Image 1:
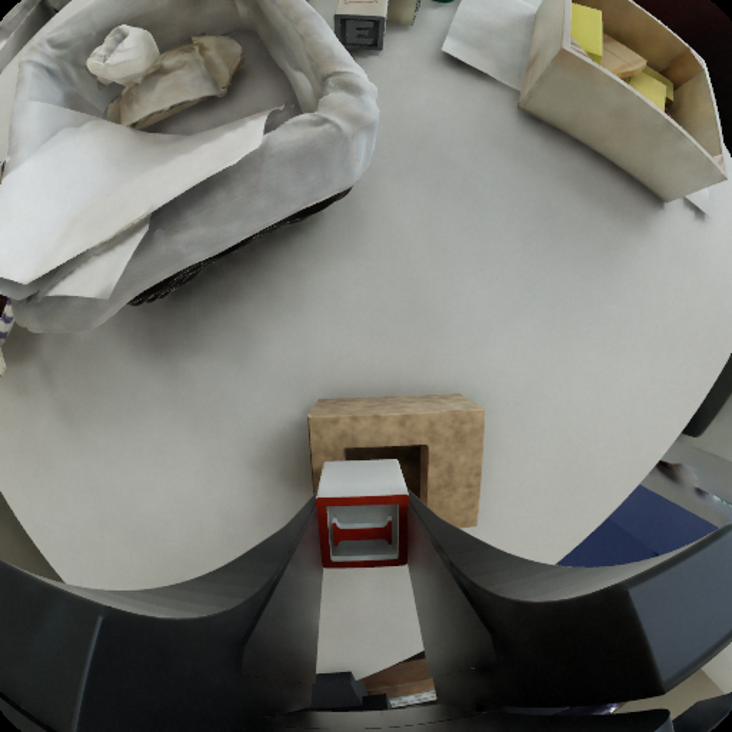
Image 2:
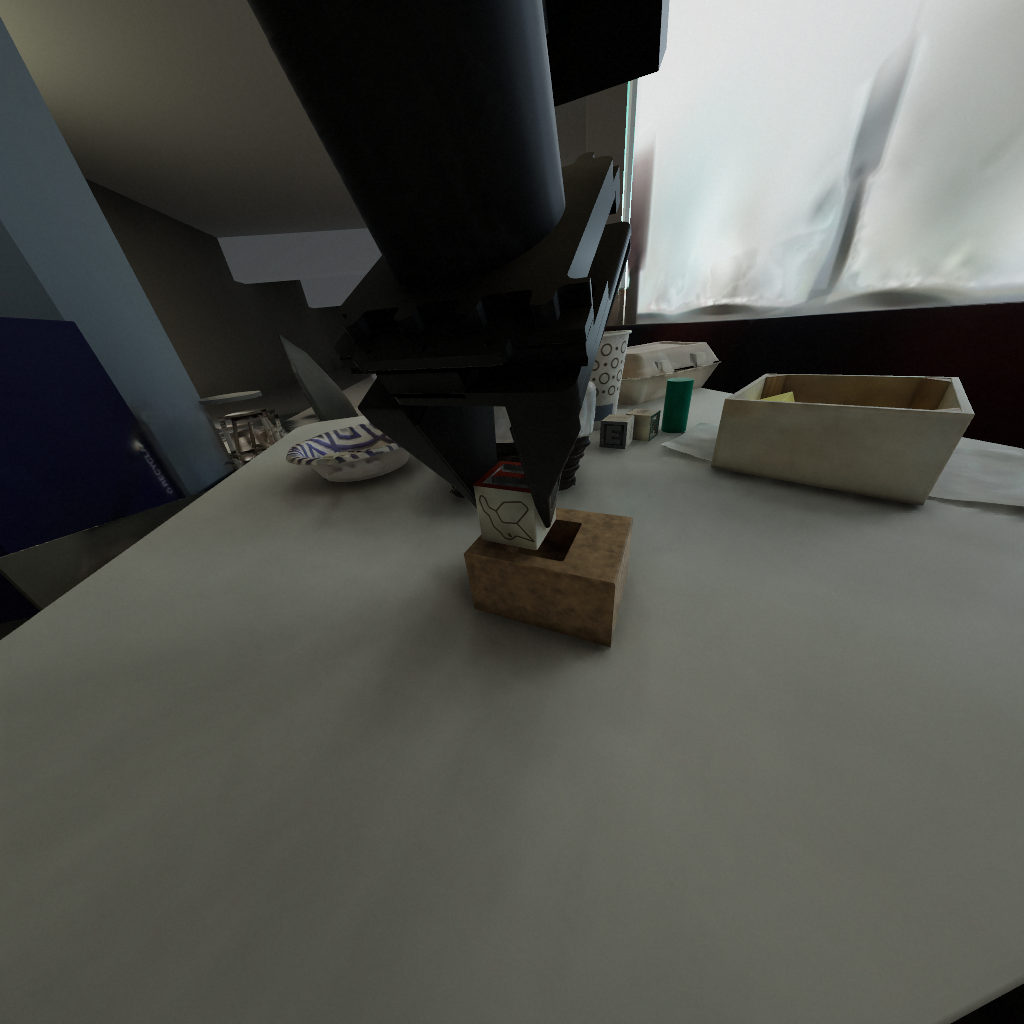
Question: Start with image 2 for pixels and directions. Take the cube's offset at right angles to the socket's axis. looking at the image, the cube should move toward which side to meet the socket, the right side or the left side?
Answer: the right side
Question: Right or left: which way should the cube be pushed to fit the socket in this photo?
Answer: It should be pushed to the right.
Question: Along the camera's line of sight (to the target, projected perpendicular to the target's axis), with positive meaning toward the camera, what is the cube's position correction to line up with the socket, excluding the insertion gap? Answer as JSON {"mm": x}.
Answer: {"mm": 2.7}
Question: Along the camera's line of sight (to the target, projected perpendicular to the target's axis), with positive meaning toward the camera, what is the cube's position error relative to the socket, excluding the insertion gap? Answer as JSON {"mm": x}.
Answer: {"mm": -2.7}
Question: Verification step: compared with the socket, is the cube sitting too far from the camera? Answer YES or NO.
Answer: YES
